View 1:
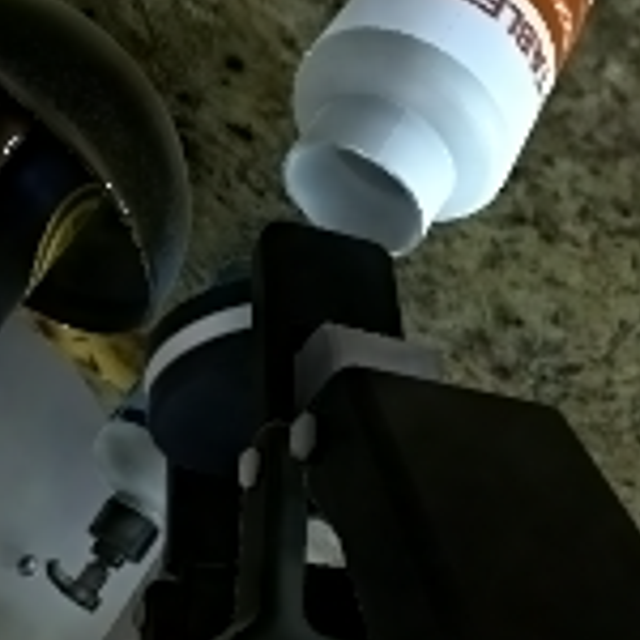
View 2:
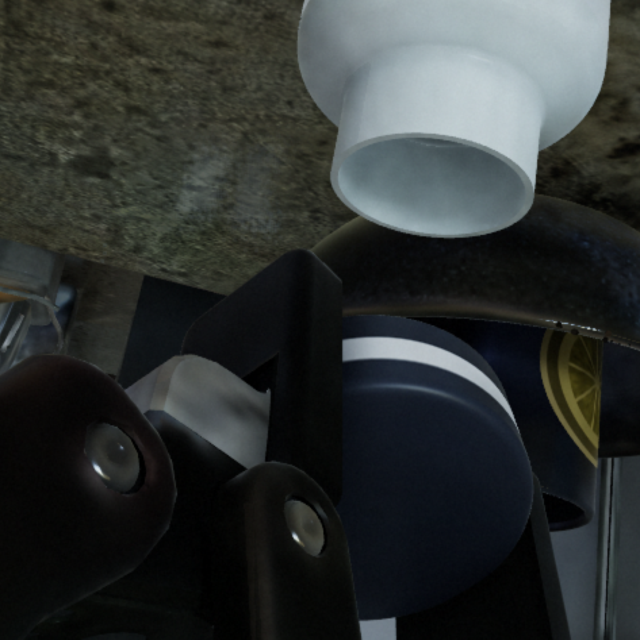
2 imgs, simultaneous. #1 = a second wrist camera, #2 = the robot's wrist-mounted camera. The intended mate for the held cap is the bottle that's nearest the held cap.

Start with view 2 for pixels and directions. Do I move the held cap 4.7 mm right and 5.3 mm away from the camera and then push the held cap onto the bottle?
Not yet. Tilt the held cap's back end 11.3° left and 37.1° away from the camera, pivoting on its leading end. Then make that move, and push it straight on.
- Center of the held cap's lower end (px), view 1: [258, 350]
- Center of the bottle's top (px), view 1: [351, 201]
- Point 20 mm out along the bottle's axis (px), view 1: [304, 273]
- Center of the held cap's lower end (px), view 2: [361, 438]
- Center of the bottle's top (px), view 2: [430, 190]
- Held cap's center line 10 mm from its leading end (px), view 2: [368, 490]
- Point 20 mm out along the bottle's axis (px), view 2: [414, 308]
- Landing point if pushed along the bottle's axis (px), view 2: [402, 168]
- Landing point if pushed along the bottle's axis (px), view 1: [365, 185]
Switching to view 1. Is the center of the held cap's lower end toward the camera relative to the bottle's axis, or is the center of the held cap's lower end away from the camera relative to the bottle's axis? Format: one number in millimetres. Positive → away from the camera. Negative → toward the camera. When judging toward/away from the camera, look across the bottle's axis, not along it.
-7.1
